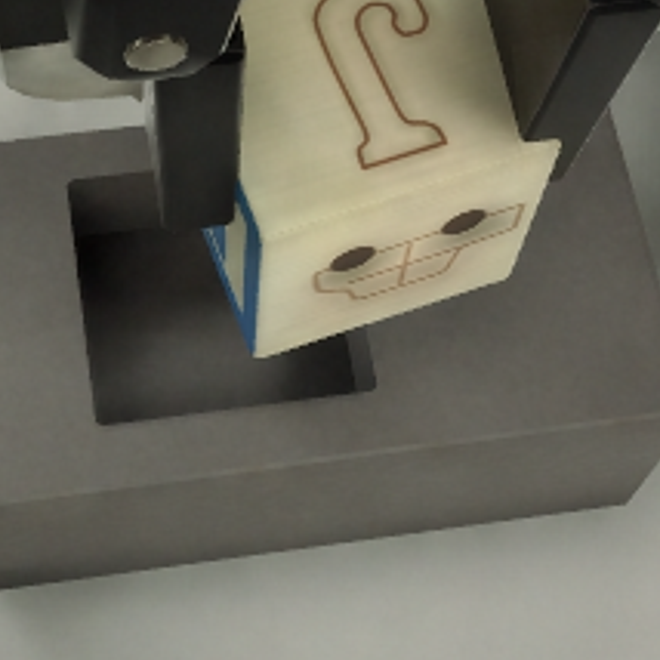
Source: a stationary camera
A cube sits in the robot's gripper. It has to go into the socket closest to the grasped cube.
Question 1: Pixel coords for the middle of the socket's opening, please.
(217, 282)
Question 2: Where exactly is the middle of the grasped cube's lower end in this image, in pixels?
(334, 205)
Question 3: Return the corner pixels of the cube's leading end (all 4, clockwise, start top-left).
(164, 133), (410, 59), (511, 279), (252, 363)
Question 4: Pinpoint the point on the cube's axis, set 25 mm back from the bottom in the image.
(352, 86)
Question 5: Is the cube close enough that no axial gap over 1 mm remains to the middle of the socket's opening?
no
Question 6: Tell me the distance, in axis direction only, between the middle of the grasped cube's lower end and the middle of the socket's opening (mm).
14.1 mm
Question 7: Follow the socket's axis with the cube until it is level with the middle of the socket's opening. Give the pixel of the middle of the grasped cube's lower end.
(324, 262)
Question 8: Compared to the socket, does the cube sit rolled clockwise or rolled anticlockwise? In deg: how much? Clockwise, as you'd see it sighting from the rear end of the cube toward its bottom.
anticlockwise, 11 deg
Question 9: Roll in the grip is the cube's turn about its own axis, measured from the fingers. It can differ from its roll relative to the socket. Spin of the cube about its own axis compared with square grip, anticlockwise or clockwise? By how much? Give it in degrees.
anticlockwise, 10 deg
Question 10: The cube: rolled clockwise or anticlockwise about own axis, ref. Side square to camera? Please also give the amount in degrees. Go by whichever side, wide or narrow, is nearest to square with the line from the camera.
anticlockwise, 29 deg
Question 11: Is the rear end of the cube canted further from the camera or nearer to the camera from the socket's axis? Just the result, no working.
nearer
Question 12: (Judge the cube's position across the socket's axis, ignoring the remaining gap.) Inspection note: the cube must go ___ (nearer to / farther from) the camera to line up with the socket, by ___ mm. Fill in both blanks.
Nearer to, 4.1 mm
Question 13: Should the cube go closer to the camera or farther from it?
Closer
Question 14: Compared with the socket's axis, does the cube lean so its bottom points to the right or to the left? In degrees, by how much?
right, 1 deg
